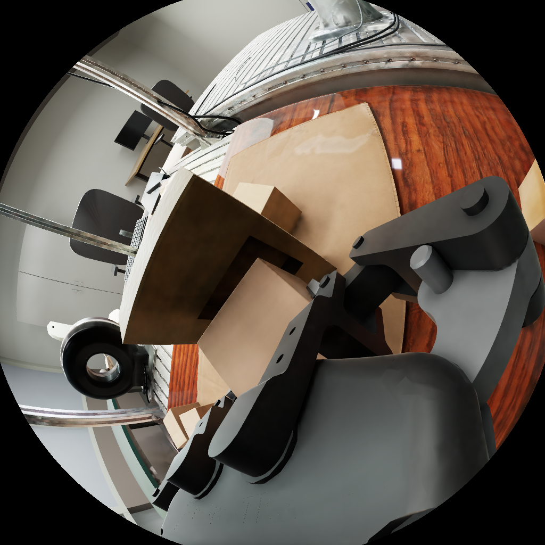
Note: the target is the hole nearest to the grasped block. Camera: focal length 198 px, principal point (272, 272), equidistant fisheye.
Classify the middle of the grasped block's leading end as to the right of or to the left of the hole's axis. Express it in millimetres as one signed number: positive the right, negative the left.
-8.1
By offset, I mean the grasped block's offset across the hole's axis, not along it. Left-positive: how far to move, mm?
-8.1 mm
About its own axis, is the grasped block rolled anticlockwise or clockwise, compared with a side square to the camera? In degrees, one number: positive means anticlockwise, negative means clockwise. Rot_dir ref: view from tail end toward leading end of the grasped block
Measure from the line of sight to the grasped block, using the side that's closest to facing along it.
21
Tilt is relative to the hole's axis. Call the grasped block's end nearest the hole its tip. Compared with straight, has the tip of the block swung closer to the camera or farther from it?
closer
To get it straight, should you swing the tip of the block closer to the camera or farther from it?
farther
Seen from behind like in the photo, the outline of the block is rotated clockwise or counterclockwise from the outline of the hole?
clockwise
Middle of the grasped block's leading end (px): (254, 307)
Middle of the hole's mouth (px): (255, 288)
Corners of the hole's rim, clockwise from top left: (249, 235), (303, 263), (259, 320), (197, 319)
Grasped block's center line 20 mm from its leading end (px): (276, 329)
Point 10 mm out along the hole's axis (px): (264, 298)
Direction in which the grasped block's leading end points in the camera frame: [-0.67, -0.58, 0.46]
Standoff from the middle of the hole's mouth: 10.8 mm
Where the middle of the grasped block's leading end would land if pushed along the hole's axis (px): (245, 295)
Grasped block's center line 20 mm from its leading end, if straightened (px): (273, 330)
